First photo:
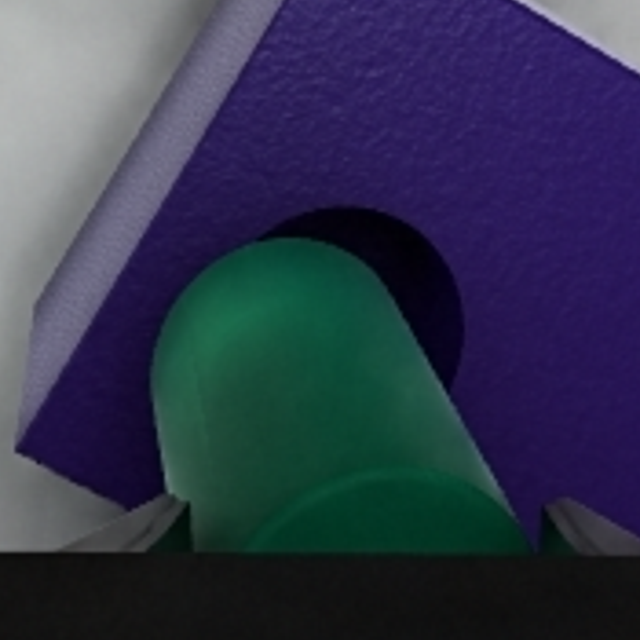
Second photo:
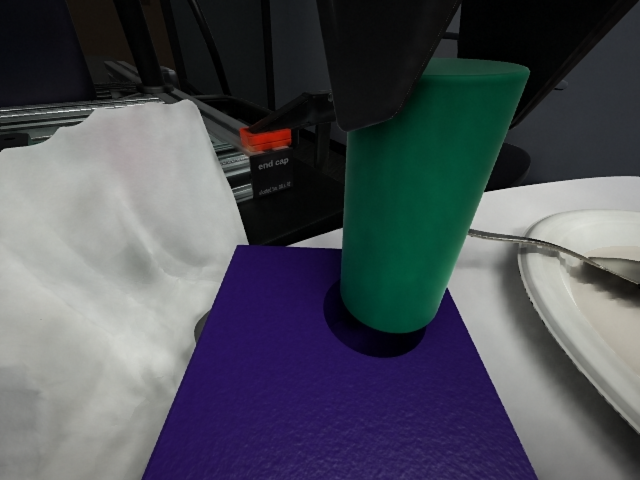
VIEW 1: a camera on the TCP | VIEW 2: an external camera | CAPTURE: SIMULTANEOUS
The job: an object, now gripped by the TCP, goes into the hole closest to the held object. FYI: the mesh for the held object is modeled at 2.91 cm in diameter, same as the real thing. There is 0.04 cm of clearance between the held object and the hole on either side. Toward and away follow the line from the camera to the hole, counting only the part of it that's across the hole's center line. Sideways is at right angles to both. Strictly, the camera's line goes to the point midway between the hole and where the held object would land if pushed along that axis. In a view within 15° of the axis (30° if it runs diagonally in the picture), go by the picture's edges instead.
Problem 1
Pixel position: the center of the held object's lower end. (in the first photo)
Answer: (279, 364)
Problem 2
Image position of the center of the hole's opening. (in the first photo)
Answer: (337, 337)
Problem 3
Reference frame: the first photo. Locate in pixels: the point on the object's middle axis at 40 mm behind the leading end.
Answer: (340, 540)
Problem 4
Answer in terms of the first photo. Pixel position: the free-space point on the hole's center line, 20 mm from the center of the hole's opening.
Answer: (361, 407)
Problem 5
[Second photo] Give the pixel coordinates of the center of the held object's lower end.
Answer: (387, 292)
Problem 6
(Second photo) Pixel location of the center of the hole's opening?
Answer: (373, 308)
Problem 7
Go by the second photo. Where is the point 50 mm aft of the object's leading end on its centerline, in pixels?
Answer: (423, 116)
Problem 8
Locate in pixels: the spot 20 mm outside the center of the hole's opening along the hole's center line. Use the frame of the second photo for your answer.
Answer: (386, 257)
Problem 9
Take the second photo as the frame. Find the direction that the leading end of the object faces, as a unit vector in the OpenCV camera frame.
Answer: [0.01, 0.79, 0.61]
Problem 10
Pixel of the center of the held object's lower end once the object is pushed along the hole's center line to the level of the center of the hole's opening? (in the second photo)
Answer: (386, 295)
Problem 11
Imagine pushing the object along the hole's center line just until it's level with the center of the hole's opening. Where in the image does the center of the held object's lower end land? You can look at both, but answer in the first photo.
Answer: (278, 359)
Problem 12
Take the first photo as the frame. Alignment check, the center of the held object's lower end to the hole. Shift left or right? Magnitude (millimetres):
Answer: right, 7 mm
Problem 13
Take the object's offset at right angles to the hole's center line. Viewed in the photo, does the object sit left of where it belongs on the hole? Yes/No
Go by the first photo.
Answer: Yes
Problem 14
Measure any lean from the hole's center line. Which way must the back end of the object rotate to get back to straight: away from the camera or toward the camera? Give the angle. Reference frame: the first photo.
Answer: Toward the camera, 2°
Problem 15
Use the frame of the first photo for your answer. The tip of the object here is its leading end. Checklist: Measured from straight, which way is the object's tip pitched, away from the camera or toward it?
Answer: The tip is pitched 2° toward the camera.
